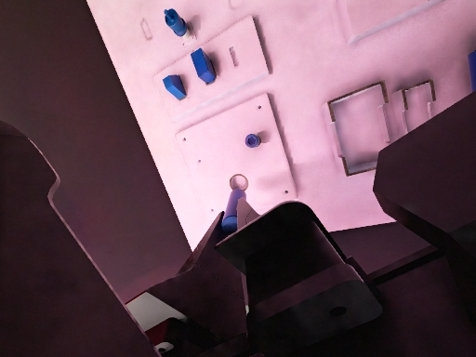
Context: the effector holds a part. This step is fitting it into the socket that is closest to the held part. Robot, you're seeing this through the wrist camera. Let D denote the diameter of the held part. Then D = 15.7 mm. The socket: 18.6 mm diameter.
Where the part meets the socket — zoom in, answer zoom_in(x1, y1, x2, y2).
zoom_in(180, 130, 280, 230)
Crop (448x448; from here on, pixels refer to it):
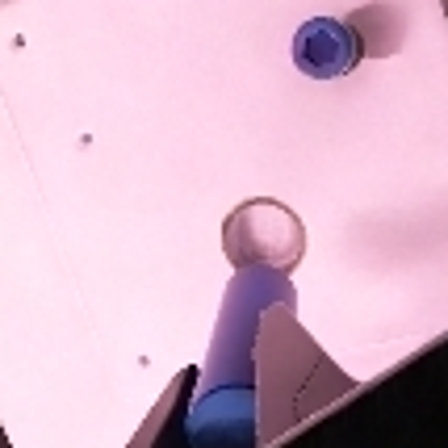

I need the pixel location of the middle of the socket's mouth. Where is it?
x=263, y=240

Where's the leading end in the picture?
x=260, y=298

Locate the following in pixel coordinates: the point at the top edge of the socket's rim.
x=263, y=203

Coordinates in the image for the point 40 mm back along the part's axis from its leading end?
x=244, y=400

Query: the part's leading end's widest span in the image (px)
76 px

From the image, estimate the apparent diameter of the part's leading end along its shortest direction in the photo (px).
70 px

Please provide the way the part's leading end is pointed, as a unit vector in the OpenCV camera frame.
[0.06, -0.28, 0.96]

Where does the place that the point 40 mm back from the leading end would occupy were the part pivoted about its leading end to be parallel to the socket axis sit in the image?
x=193, y=384

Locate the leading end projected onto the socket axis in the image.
x=225, y=279

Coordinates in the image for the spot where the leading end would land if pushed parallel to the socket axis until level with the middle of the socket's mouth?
x=293, y=256

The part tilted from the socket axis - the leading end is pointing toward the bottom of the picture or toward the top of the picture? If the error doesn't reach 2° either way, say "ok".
Up

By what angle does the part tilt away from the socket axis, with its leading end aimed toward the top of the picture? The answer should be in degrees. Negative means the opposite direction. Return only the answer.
3

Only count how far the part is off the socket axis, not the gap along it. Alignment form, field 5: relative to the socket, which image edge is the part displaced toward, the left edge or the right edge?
Right edge

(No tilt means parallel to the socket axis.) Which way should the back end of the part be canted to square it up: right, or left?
It should be canted left.

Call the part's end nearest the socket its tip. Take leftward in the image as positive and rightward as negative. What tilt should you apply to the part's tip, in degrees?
-12°

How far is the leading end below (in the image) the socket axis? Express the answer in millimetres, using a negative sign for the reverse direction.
3.5

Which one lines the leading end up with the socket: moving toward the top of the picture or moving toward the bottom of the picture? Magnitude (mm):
Up, 3.5 mm
